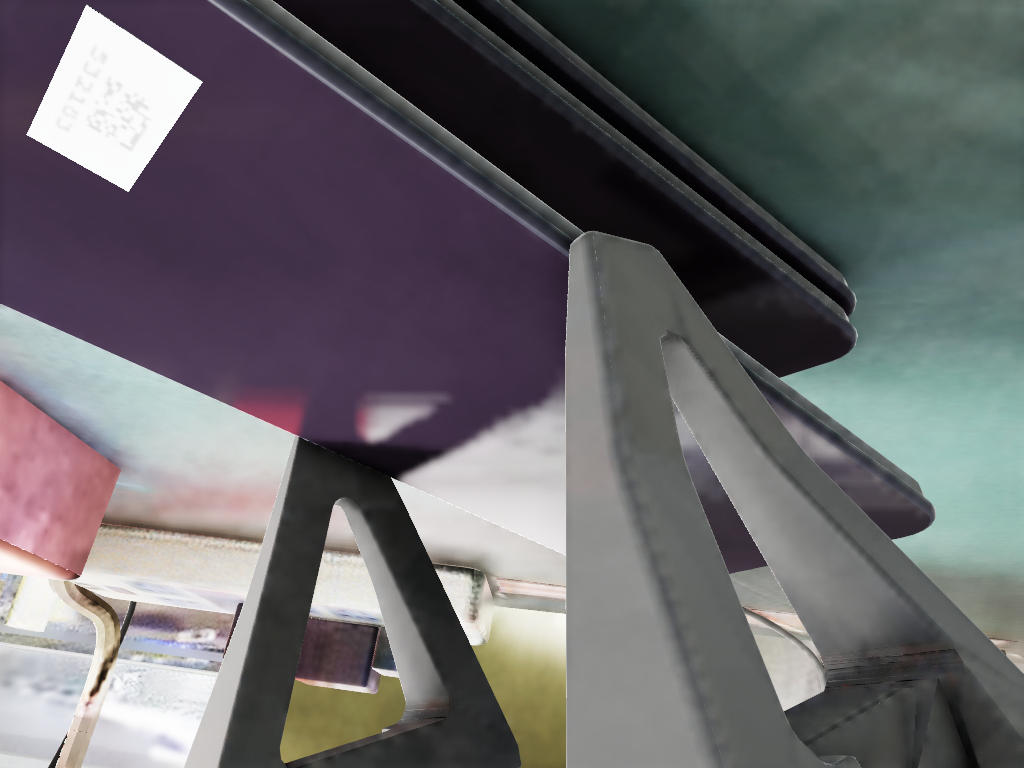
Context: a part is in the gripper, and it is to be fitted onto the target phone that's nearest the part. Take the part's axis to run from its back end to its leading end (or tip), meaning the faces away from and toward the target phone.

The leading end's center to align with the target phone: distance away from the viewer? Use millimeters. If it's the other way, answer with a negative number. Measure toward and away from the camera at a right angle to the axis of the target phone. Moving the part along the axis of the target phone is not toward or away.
4
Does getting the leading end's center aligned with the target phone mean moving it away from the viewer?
yes
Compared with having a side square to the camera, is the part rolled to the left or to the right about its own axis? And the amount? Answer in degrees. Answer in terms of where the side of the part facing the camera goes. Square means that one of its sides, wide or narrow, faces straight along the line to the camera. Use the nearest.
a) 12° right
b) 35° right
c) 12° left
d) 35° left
b
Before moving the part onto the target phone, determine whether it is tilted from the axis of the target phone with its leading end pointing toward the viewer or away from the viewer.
away
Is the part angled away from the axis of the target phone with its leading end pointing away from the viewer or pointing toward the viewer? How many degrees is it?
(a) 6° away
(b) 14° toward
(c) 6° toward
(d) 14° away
a
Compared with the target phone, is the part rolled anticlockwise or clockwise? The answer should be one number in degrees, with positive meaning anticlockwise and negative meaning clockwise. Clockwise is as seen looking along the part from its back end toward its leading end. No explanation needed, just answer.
-1
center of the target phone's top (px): (459, 236)
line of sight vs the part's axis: 57°
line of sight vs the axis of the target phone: 54°
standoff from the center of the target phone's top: 29 mm
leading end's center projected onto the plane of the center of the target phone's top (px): (518, 234)
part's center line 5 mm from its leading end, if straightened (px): (492, 394)
